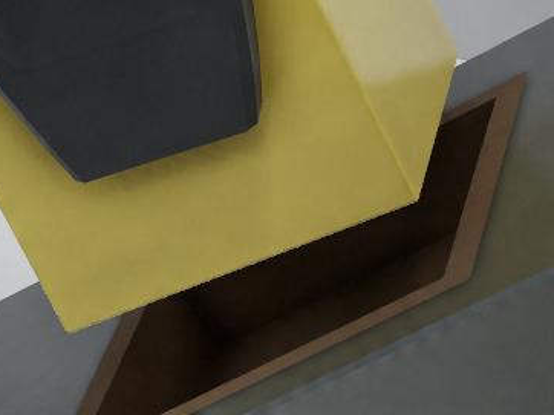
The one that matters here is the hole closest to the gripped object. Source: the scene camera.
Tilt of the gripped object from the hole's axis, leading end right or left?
left
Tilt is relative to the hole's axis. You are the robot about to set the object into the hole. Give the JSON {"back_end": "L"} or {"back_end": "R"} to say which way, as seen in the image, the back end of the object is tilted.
{"back_end": "R"}
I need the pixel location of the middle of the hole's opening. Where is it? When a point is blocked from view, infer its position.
(293, 270)
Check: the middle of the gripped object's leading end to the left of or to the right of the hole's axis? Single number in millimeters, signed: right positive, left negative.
2.7
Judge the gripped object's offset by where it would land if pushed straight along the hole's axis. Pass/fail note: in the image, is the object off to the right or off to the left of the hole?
Off to the right
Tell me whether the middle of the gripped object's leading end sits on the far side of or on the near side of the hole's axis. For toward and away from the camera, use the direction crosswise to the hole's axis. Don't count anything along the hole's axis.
far side
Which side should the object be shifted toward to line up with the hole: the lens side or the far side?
the lens side
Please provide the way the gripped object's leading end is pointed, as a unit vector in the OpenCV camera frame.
[0.45, 0.86, 0.24]
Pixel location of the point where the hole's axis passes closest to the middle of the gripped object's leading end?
(250, 206)
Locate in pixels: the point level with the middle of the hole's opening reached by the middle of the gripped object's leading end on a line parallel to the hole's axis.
(312, 253)
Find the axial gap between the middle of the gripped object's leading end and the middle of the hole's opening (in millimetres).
8.5 mm
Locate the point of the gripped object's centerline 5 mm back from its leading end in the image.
(249, 150)
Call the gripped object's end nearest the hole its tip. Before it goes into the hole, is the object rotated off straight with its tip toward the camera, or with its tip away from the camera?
It's rotated with its tip away from the camera.
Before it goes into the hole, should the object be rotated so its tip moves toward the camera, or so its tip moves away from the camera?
It should be rotated so its tip moves toward the camera.
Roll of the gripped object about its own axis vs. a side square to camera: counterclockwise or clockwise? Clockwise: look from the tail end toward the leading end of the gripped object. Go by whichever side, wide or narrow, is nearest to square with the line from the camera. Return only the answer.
clockwise
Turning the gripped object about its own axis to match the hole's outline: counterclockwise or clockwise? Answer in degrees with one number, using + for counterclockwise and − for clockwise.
-2
